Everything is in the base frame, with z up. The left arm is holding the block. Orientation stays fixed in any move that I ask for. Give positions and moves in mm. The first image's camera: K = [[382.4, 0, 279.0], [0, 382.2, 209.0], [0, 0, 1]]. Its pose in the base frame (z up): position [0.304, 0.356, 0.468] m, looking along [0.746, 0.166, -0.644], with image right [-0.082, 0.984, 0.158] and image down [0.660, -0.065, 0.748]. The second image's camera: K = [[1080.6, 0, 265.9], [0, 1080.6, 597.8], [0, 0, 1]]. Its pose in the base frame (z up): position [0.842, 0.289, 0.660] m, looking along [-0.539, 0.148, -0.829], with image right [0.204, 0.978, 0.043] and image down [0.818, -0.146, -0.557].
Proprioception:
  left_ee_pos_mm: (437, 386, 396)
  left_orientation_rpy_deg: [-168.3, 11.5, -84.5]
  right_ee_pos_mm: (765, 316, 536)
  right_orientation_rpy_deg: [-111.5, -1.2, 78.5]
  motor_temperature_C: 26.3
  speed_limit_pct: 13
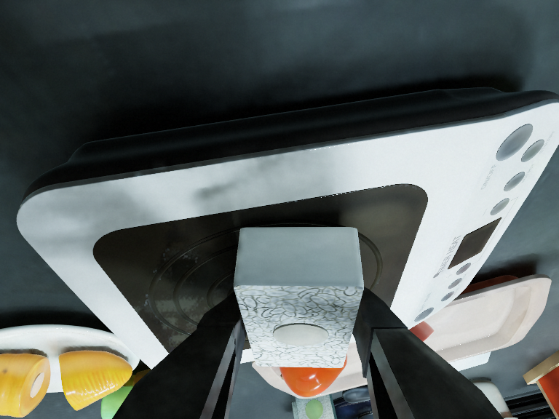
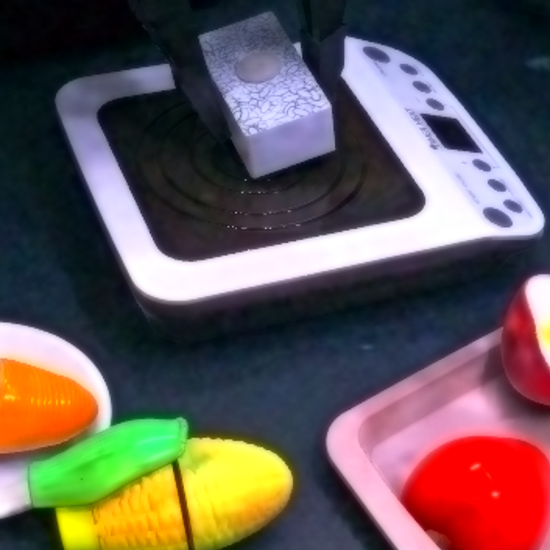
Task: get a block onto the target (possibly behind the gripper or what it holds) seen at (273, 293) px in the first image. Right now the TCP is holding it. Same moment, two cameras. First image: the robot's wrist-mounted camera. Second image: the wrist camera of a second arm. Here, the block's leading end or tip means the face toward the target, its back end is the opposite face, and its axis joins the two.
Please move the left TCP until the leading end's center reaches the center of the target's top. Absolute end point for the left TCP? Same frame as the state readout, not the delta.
(455, 379, 390)
